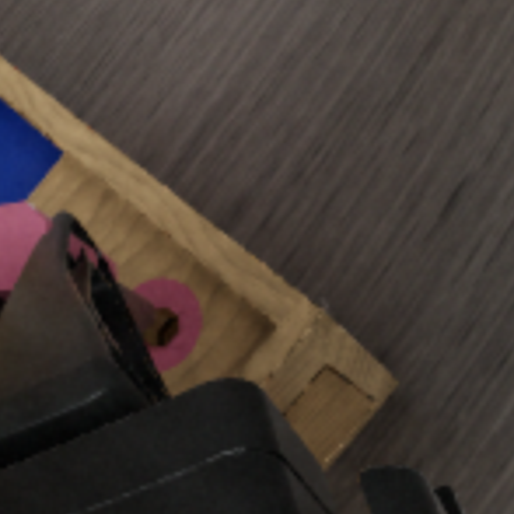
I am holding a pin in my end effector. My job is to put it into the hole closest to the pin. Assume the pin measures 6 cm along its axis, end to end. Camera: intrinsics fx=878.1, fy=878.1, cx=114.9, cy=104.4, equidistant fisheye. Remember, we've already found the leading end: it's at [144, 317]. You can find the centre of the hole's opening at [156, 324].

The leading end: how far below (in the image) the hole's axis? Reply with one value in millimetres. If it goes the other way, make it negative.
-0.2
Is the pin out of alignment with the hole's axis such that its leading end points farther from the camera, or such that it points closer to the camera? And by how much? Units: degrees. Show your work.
Leading end at [144, 317]
50 mm back along its center line: [36, 261]
If it were straight, that would be at [17, 242]
The difference has a component of 24.6 px closer to the camera
At about 4.4 px/mm, that's 24.6 / 4.4 = 5.6 mm
Its rear end leans asin(5.6 / 50) = 6° that way, so its leading end points farther from the camera
Answer: 6° farther
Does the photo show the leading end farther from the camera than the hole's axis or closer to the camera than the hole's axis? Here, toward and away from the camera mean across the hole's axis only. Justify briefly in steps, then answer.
Leading end at [144, 317], hole at [156, 324]
Gap along the axis ≈ 1.1 mm
Pushed straight in, it lands at [147, 318]
Its miss has a component of 10.9 px farther from the camera
Scale that way ≈ 3.87 px/mm
Offset = 10.9 / 3.87 = 2.8 mm
Answer: Farther
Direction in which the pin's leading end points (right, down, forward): [0.40, 0.40, 0.82]
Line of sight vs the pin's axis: 25°
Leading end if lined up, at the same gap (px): [153, 323]
